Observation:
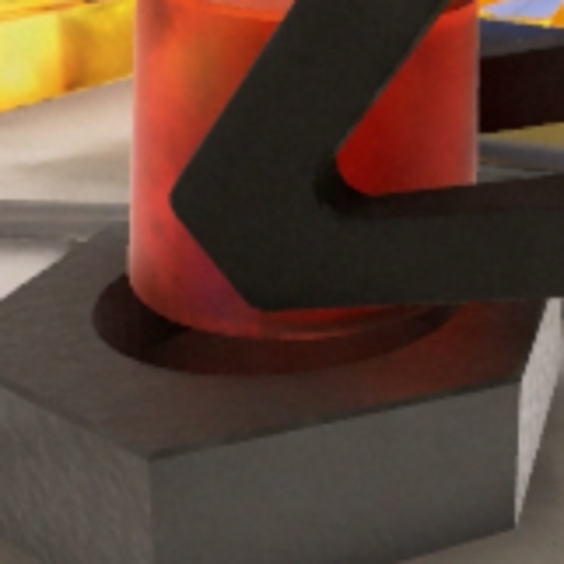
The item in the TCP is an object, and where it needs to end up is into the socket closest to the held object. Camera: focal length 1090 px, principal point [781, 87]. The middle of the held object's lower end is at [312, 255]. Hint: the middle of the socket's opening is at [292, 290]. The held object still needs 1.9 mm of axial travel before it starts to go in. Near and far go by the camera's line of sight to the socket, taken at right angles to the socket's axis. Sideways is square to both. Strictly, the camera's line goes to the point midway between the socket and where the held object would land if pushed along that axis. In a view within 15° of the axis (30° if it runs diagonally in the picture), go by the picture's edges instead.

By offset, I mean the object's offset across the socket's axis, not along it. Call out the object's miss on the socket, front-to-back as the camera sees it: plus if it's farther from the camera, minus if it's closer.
+5 mm
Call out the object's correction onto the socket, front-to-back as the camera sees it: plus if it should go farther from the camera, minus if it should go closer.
-5 mm
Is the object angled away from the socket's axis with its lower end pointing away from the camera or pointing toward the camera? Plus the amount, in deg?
Away, 4°
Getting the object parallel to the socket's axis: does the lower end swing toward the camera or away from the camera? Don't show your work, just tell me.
Toward
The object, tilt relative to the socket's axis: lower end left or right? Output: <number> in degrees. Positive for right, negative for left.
-1
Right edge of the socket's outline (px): [468, 276]
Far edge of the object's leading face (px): [310, 190]
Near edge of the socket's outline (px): [292, 373]
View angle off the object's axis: 63°
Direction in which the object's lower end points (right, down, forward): [-0.14, 0.94, 0.30]
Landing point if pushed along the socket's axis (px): [312, 270]
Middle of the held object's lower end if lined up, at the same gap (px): [292, 274]
